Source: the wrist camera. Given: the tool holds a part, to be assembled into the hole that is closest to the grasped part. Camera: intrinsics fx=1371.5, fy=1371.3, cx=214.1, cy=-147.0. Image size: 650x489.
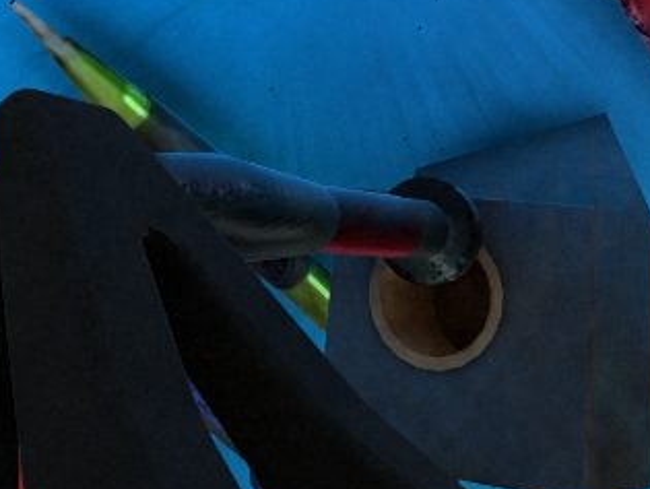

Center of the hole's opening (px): (434, 294)
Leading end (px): (436, 231)
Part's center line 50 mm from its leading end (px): (272, 216)
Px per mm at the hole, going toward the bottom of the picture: 7.3
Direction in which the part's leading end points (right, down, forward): [0.50, 0.26, 0.83]
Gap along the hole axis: 2.9 mm
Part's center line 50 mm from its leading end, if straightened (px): (269, 190)
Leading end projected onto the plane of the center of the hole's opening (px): (443, 232)
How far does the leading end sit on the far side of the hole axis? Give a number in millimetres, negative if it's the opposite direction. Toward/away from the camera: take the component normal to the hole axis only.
-0.1
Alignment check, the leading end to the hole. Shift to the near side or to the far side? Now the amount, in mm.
Far side, 0.1 mm
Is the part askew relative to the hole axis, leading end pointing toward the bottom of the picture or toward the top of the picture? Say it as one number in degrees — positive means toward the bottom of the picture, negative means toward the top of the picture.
-3
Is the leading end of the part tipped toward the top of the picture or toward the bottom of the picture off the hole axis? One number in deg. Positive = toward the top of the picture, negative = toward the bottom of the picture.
3
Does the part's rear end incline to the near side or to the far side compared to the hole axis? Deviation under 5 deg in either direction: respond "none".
none
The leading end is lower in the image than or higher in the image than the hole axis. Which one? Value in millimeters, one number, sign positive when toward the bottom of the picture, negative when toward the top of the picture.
-8.6
